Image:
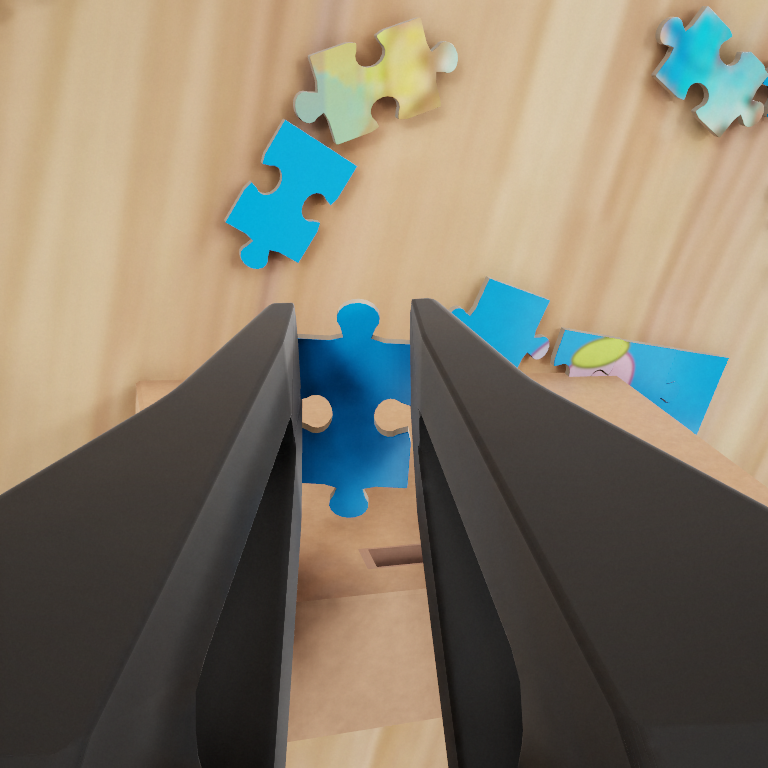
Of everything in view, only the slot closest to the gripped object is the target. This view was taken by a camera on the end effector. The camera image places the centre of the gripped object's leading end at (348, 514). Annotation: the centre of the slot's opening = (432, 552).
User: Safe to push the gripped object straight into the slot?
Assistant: No. Swing the gripped object's tail end 3 degrees right, pivoting on its leading end. Roll it 18 degrees counterclockwise, as seen from its tail end. Move the gripped object 12.0 mm right and 1.3 mm away from the camera. Then push it straight in.

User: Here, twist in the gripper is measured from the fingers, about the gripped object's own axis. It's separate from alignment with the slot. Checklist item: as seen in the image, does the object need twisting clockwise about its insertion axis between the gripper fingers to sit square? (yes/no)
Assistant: No

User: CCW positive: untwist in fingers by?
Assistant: +2°

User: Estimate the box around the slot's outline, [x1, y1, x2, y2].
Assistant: [367, 539, 495, 567]

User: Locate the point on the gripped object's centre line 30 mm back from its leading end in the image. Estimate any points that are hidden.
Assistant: (359, 300)

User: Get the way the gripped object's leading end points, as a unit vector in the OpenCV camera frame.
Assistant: [-0.06, 0.92, 0.39]

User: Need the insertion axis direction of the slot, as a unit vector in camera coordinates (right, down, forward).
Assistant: [-0.12, 0.91, 0.39]

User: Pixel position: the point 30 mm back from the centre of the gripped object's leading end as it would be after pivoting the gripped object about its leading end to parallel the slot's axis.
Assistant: (373, 302)

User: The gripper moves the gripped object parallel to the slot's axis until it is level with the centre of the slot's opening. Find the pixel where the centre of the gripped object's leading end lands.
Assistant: (344, 545)
